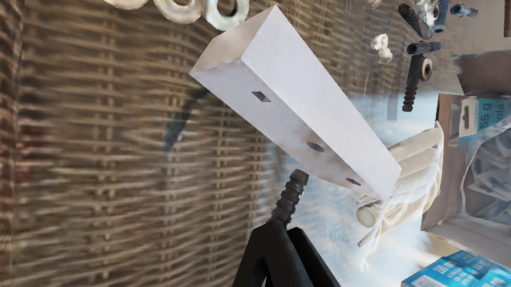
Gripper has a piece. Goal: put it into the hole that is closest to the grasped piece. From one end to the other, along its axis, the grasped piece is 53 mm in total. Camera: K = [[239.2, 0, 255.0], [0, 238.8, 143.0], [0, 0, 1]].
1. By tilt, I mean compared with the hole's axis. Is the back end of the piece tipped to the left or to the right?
right

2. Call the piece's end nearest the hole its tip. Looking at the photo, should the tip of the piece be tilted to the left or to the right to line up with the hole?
To the right.
